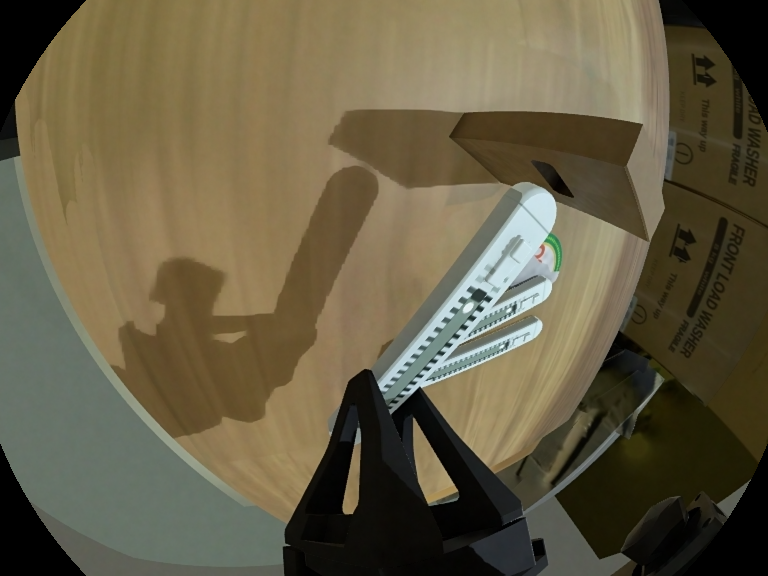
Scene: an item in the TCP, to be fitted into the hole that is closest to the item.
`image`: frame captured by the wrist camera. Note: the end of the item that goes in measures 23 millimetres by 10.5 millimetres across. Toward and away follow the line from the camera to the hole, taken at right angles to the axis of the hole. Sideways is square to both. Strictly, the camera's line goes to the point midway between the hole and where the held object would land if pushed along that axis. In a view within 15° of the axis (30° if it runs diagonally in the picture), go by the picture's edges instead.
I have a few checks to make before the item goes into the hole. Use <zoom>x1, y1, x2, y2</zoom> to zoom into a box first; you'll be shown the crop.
<zoom>250, 20, 670, 440</zoom>
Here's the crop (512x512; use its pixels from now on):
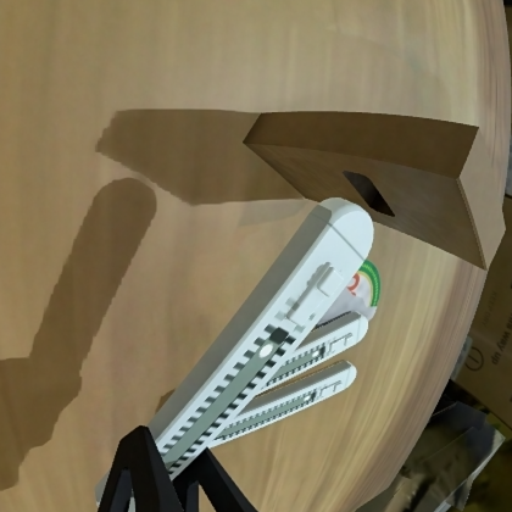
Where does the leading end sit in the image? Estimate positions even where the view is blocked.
[358, 207]
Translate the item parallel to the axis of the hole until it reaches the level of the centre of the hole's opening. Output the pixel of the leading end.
[378, 172]
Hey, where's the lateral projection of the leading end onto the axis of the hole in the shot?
[352, 224]
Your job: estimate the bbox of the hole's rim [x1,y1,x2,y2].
[342, 170, 394, 216]
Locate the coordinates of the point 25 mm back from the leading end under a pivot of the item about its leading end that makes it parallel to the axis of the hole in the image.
[316, 277]
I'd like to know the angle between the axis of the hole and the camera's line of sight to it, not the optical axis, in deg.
69
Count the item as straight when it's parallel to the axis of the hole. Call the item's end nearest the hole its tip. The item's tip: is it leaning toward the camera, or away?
toward
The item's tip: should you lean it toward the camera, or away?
away
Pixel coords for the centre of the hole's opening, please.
[369, 194]
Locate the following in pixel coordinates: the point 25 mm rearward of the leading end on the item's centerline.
[310, 274]
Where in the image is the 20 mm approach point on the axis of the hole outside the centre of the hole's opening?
[343, 239]
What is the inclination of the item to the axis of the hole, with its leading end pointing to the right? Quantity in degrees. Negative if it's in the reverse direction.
4
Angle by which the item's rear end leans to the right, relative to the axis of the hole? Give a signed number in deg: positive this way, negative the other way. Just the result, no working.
-4
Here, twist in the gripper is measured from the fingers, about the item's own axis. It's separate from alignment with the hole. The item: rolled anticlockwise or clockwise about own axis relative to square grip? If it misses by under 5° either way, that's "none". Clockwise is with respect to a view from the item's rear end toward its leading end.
none
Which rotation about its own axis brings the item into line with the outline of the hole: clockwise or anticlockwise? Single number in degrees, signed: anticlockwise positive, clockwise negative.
-1
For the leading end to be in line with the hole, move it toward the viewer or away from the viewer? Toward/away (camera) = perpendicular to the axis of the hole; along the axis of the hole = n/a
away
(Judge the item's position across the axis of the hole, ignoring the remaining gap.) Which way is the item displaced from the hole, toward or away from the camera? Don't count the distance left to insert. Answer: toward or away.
toward
